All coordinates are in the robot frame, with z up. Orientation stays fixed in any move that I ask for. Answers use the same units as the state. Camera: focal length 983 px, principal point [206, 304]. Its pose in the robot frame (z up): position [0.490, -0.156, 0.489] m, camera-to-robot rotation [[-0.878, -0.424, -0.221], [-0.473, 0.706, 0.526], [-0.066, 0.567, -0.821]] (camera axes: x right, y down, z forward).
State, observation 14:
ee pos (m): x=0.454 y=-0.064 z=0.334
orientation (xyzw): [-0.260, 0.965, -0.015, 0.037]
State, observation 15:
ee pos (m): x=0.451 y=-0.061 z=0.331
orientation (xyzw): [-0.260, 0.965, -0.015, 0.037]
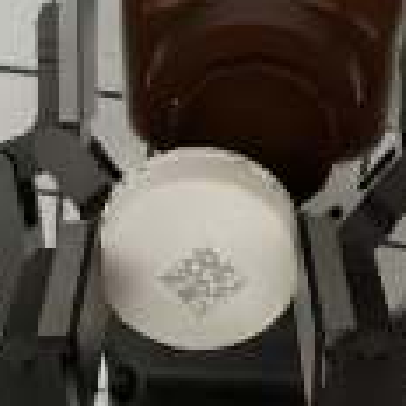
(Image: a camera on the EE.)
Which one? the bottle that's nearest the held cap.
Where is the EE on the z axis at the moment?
0.331
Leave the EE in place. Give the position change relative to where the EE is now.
x=0.000 y=0.000 z=0.000
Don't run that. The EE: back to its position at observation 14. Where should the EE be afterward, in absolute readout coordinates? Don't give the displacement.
x=0.454 y=-0.064 z=0.334
